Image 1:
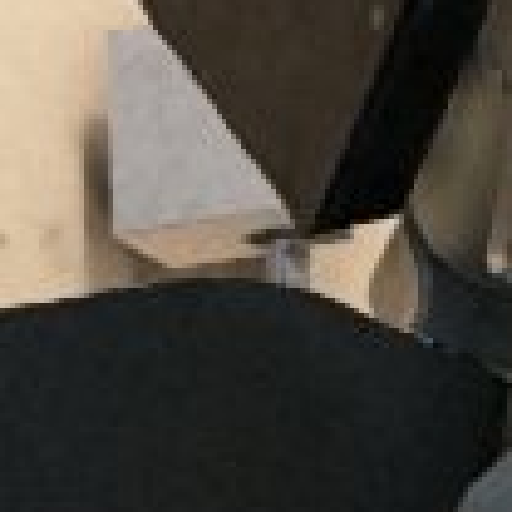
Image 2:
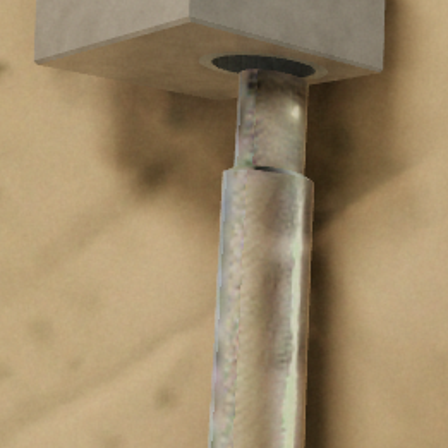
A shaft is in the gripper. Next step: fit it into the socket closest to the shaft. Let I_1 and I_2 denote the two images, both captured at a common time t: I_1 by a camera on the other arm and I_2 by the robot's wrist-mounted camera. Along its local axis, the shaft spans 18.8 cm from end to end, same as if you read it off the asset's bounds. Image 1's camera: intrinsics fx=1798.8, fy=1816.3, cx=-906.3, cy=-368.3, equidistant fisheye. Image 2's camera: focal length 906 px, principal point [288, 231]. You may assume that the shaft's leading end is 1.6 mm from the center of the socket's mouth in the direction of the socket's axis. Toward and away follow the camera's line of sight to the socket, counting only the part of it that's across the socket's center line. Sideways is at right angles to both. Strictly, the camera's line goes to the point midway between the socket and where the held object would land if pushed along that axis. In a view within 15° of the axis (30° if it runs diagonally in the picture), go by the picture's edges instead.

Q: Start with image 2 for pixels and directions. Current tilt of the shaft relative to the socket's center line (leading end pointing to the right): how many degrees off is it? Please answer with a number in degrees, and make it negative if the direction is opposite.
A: +1
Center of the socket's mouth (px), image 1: [281, 236]
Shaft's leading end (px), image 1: [289, 244]
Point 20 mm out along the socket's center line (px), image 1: [284, 336]
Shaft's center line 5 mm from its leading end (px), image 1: [289, 269]
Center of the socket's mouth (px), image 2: [264, 67]
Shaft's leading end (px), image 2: [274, 77]
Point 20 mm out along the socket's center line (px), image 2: [260, 190]
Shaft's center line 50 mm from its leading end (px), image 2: [260, 390]
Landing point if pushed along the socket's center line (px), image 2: [274, 67]
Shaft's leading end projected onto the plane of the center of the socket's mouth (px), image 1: [288, 236]
